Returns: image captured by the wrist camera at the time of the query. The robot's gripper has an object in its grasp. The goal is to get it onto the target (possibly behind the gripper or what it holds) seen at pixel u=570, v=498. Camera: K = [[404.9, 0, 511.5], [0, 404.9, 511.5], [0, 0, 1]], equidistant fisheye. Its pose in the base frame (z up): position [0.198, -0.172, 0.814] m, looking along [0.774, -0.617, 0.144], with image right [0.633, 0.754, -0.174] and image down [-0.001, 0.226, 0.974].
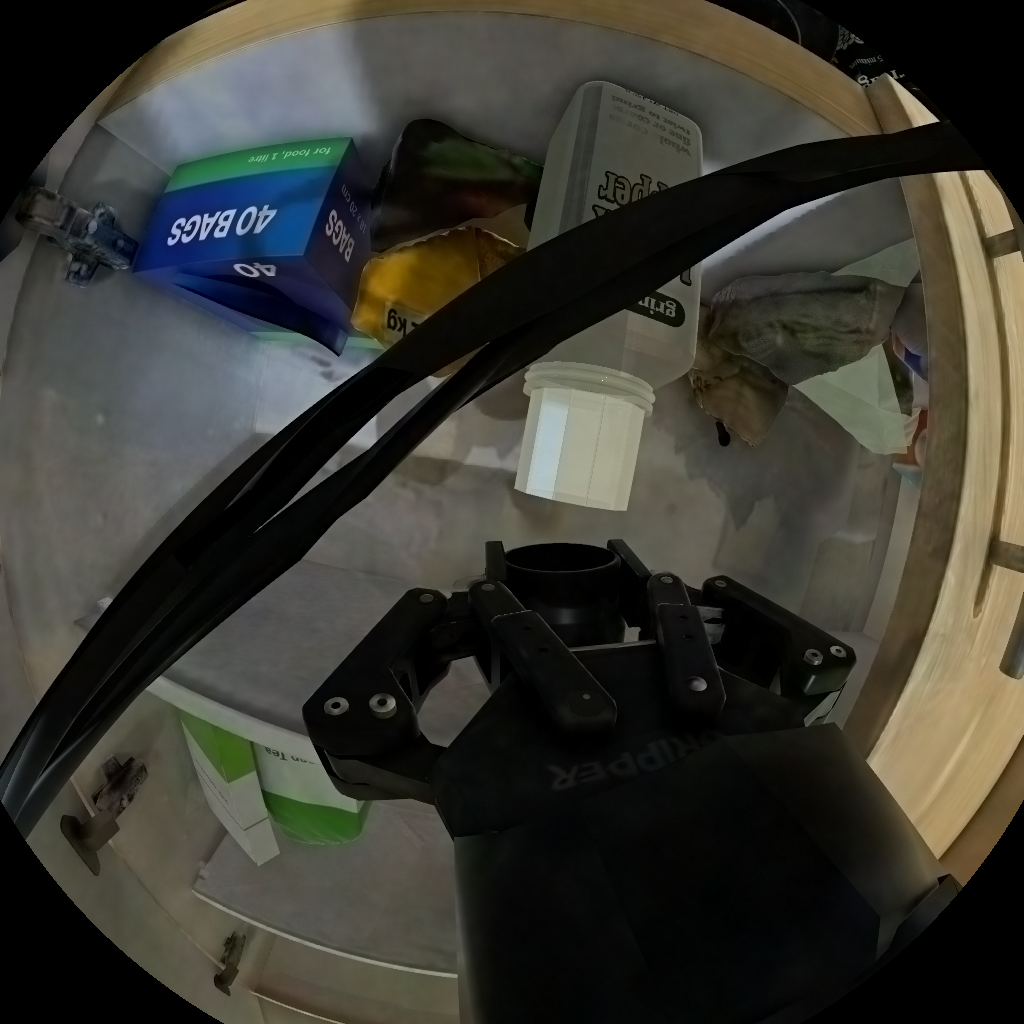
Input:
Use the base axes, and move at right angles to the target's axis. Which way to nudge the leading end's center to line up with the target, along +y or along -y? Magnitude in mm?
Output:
+y, 3.3 mm
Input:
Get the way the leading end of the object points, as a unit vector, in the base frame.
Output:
[-0.13, -0.15, -0.98]
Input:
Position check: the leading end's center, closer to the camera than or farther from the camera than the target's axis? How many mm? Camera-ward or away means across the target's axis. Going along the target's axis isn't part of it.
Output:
Hard to tell from this view: somewhere between 8.0 mm closer and 11.0 mm farther. I'd look again from closer, or from another side.
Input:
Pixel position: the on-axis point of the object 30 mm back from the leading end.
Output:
(559, 626)
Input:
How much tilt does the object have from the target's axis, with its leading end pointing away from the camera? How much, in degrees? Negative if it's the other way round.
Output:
-2
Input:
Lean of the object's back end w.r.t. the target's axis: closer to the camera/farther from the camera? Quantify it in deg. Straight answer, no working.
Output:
farther, 2°
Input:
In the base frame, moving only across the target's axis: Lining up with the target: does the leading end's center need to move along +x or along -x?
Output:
-x
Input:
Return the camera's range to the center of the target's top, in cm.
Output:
14.7 cm
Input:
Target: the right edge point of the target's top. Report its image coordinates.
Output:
(626, 509)
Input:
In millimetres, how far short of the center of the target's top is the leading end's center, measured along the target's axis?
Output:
23.0 mm
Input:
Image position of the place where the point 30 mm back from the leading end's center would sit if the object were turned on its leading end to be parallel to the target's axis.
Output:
(544, 625)
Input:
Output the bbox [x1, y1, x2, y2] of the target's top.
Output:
[515, 487, 625, 510]
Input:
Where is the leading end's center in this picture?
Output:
(559, 555)
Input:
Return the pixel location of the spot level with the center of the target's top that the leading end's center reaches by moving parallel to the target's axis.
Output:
(571, 497)
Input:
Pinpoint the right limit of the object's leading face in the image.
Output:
(620, 555)
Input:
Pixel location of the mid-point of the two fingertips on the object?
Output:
(554, 559)
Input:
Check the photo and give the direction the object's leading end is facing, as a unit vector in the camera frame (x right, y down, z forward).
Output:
[-0.03, -0.99, -0.15]
